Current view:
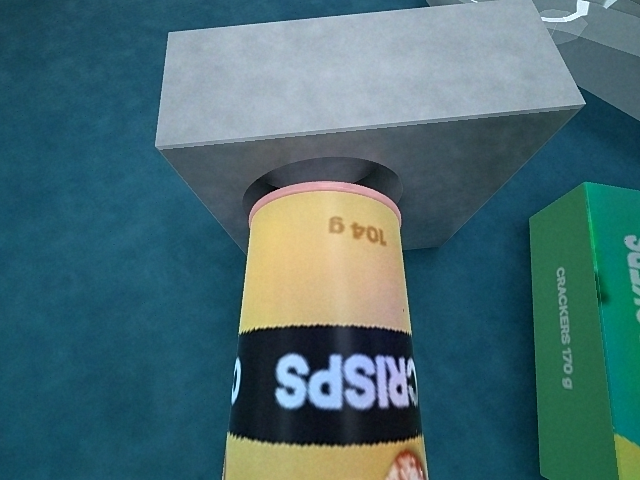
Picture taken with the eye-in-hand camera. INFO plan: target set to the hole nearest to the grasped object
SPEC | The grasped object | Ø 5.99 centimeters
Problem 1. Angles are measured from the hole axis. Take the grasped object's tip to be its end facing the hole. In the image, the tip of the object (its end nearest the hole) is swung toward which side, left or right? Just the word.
right
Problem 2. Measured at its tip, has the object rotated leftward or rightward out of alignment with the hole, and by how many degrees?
Rightward, 5.5°
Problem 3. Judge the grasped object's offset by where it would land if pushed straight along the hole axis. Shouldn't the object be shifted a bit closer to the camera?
Yes
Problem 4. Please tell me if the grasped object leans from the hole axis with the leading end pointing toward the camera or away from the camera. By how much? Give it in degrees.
4.2 deg away
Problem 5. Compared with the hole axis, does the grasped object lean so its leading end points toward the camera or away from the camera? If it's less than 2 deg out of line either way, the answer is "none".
Away
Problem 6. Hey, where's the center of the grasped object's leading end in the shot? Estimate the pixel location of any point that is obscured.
(324, 224)
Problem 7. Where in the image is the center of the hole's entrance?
(323, 205)
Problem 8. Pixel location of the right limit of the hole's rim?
(401, 196)
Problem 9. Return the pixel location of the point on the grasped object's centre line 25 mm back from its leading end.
(324, 283)
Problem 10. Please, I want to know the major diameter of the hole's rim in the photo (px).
161
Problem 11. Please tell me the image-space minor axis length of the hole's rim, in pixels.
77
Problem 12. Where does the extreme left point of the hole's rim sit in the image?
(245, 213)
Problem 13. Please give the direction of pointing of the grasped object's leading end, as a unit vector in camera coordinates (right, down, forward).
[0.01, -0.91, 0.42]
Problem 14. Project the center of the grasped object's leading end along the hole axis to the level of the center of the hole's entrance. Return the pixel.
(323, 208)
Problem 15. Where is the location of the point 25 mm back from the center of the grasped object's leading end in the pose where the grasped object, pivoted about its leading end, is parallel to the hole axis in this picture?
(331, 284)
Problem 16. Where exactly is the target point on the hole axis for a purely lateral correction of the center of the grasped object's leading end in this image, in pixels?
(324, 221)
